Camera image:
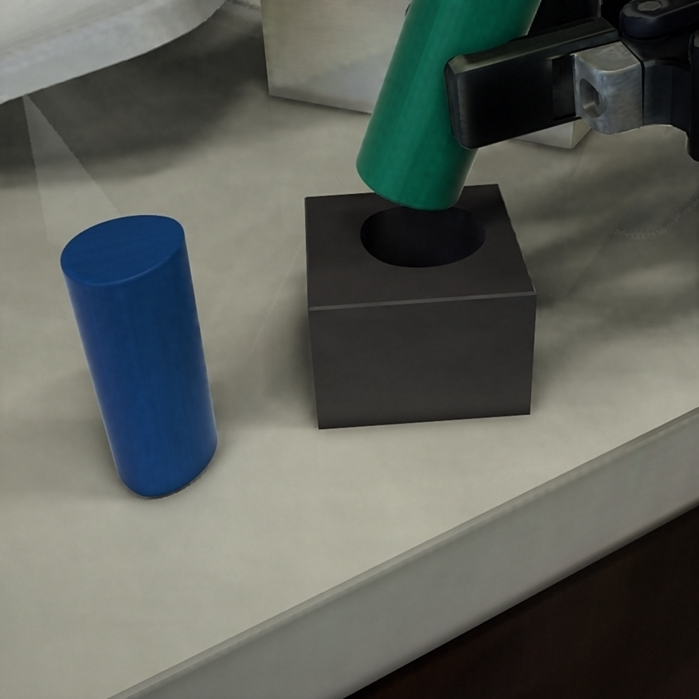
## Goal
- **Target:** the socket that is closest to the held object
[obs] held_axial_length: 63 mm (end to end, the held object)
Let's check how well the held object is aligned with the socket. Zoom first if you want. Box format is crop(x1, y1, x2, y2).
crop(200, 0, 570, 370)
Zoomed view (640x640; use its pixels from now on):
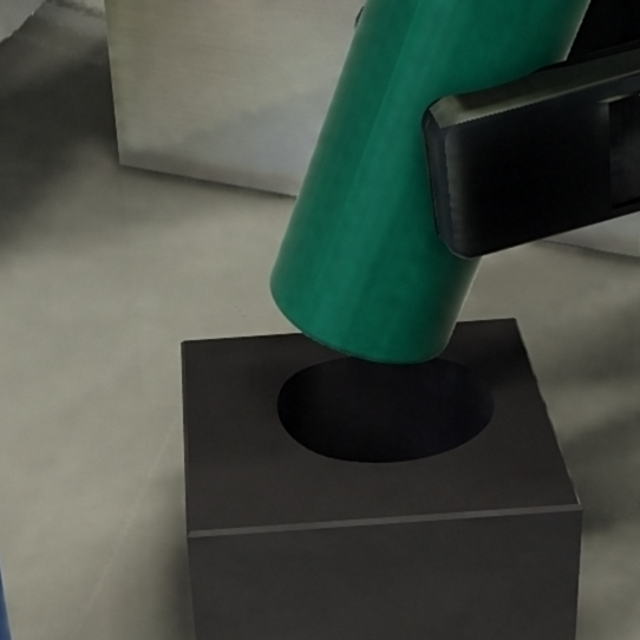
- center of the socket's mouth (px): (383, 404)
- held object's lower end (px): (355, 314)
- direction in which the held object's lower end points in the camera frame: [-0.30, 0.77, 0.56]
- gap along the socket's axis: 16 mm
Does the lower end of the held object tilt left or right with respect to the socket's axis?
left
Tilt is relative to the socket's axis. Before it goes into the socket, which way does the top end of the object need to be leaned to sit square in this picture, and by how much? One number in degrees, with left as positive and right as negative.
20°
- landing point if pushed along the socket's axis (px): (358, 410)
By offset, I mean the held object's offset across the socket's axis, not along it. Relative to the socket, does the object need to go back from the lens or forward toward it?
Back from the lens, 2 mm.
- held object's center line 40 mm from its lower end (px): (455, 52)
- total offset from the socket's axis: 4 mm
